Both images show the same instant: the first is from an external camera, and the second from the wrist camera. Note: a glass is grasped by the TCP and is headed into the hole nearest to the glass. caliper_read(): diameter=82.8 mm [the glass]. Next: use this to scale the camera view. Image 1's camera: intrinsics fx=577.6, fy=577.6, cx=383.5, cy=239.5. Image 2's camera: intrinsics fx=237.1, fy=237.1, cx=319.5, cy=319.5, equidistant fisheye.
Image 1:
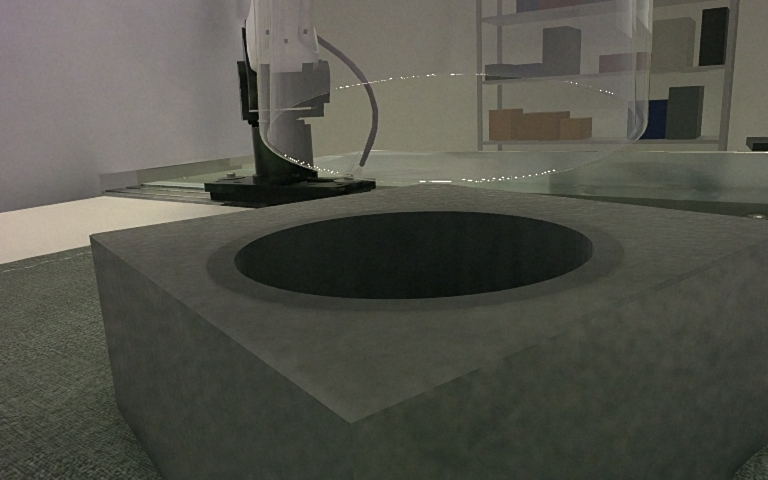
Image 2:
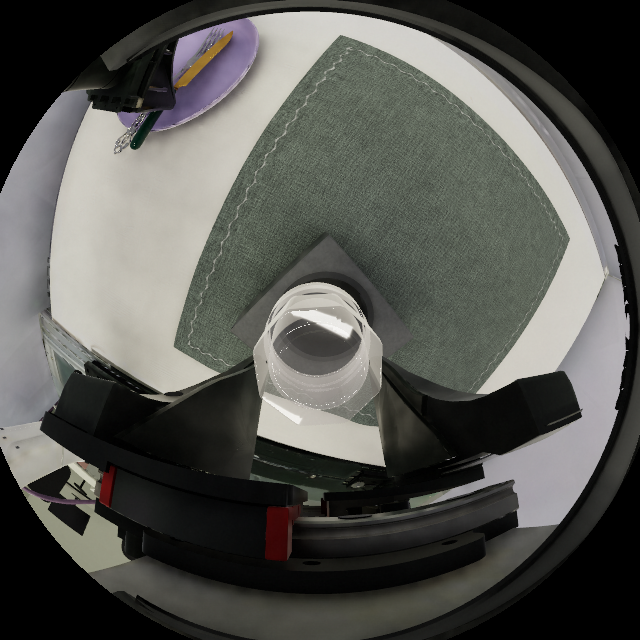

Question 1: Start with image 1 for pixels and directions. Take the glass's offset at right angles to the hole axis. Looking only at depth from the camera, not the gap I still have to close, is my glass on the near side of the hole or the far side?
It's on the near side.
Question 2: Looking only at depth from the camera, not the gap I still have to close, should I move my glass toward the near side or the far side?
Toward the far side.
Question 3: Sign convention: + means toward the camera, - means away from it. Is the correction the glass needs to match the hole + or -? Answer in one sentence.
The correction is -.
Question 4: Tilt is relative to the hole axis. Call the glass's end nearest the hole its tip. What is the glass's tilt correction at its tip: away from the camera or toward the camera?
The tip needs 15° toward the camera.
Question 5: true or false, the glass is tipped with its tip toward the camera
false
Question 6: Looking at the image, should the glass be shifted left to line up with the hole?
Yes
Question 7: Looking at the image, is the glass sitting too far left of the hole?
No
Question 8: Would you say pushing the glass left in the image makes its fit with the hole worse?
No
